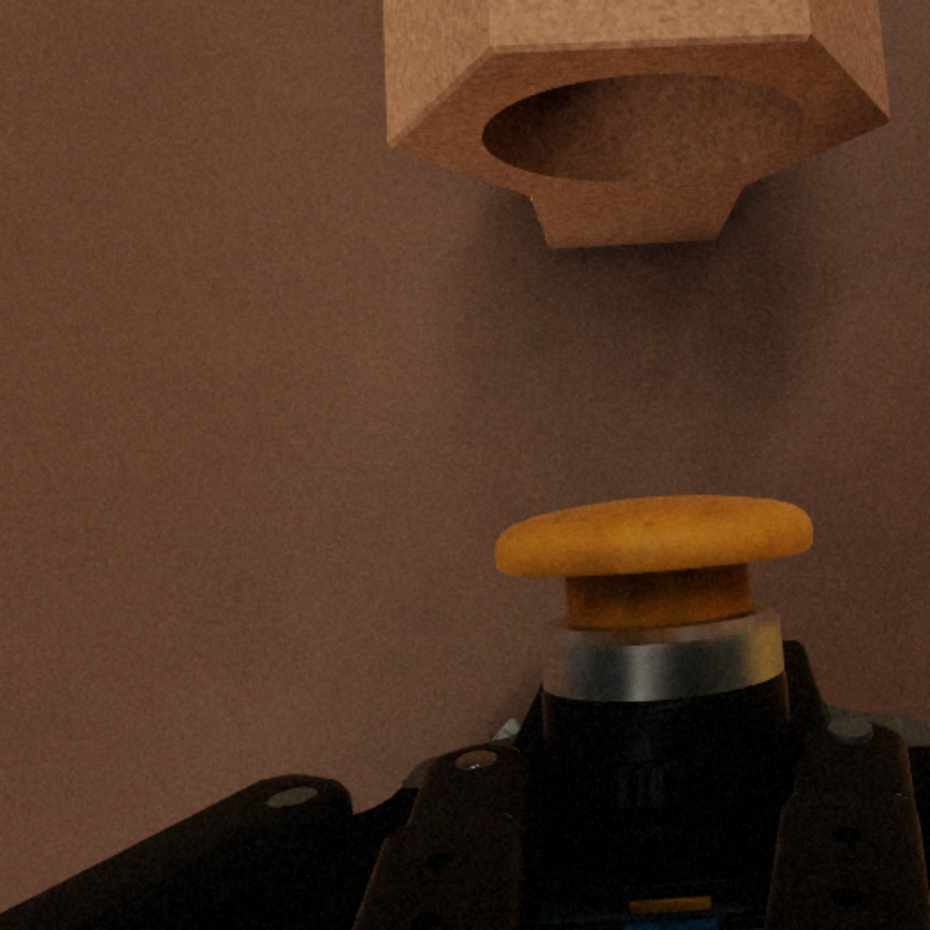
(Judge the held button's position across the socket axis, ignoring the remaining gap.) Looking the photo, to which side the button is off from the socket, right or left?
Left

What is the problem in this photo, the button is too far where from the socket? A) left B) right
A

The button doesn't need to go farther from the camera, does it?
Yes, it does.

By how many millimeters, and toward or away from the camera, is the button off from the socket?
4.9 mm toward the camera.

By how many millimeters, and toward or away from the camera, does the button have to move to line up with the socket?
4.9 mm away from the camera.
